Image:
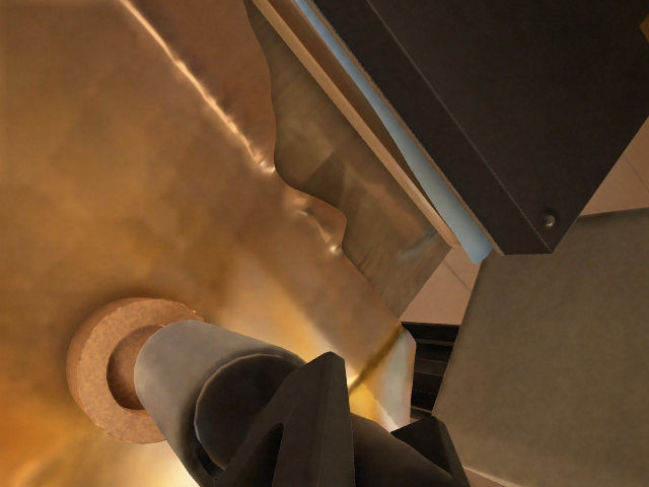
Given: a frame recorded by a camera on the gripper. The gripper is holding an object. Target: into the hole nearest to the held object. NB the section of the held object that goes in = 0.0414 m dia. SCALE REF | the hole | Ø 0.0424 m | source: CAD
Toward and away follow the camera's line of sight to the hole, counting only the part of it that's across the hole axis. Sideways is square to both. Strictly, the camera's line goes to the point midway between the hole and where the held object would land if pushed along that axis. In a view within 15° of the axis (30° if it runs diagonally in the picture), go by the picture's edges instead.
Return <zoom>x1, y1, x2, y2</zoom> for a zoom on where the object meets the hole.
<zoom>80, 137, 430, 487</zoom>
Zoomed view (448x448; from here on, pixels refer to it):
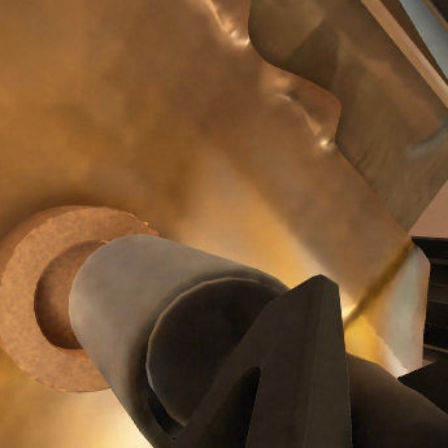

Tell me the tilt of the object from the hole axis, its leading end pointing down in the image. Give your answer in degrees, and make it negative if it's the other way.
-5

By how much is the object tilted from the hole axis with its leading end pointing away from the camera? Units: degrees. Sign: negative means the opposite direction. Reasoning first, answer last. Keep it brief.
If it were straight, the object would be seen about 18° from end-on
It's seen about 15° from end-on
Its rear end leans 18 - 15 = 3° towards the camera, so its leading end points away from the camera
Answer: 3
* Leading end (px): (135, 300)
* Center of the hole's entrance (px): (93, 298)
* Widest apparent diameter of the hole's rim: 122 px
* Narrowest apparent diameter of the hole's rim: 112 px
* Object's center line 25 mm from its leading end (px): (154, 314)
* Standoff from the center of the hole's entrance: 49.8 mm
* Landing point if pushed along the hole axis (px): (95, 285)
